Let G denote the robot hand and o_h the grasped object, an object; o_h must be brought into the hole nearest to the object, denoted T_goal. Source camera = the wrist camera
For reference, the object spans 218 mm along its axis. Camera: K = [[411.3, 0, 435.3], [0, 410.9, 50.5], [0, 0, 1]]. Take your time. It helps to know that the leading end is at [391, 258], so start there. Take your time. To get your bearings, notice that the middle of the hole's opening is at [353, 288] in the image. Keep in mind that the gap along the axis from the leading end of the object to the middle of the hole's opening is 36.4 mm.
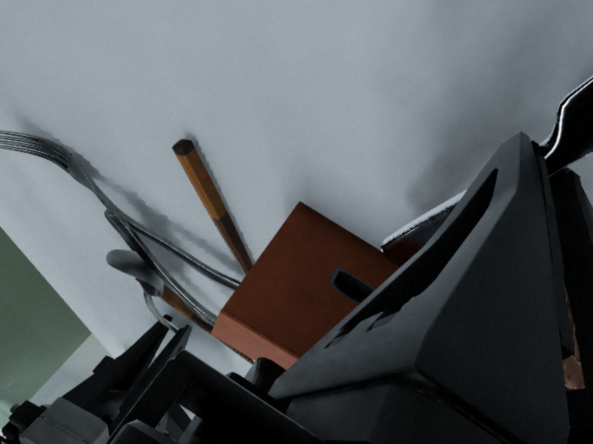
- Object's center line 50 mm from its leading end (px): [451, 218]
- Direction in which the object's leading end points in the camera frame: [-0.51, 0.60, 0.62]
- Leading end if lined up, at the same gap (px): [380, 258]
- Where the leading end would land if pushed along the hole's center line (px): [363, 288]
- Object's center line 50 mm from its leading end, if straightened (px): [441, 204]
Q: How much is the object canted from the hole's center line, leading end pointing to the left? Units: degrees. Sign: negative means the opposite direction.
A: +5
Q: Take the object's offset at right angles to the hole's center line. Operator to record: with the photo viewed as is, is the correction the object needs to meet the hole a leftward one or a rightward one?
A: Leftward
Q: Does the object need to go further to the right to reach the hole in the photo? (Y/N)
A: N
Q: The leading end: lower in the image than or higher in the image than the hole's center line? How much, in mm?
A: Higher, 0.8 mm
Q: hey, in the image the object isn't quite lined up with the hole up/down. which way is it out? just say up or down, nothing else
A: up
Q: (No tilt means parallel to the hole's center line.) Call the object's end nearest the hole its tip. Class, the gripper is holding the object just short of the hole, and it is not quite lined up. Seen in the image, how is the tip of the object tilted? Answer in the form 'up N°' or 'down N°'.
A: up 5°
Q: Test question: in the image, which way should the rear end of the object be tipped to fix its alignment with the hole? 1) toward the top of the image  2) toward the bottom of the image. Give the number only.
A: 1
